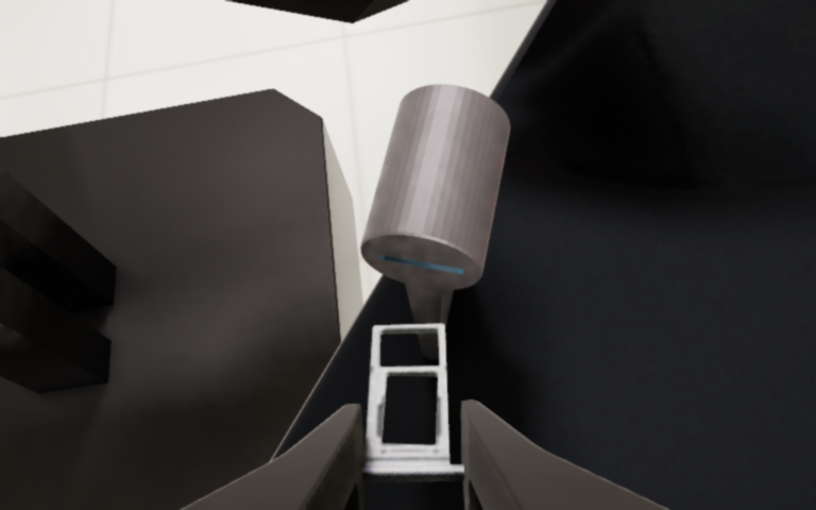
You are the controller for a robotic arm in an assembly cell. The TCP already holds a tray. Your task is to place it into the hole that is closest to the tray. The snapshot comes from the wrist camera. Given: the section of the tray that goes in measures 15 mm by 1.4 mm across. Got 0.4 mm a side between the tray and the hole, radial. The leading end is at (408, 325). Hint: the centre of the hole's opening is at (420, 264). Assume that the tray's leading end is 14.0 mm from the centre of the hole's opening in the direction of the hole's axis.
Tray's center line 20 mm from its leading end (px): (408, 413)
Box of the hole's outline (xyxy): [383, 255, 457, 273]
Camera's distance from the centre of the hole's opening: 15.1 cm
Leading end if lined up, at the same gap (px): (406, 325)
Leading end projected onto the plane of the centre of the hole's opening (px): (423, 263)
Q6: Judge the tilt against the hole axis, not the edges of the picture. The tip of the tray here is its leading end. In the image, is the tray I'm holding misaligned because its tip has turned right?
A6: No
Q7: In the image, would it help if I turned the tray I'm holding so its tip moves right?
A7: Yes
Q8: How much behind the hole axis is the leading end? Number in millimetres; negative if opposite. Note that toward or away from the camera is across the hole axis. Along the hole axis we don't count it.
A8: -0.5
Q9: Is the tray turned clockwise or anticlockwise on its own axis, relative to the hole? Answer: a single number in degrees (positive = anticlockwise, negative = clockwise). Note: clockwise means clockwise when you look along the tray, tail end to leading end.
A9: 0
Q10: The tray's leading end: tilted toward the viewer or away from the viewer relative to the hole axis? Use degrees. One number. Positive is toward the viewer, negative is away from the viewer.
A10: -18
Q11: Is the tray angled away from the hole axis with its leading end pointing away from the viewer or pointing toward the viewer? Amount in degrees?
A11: 18° away
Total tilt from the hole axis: 21°
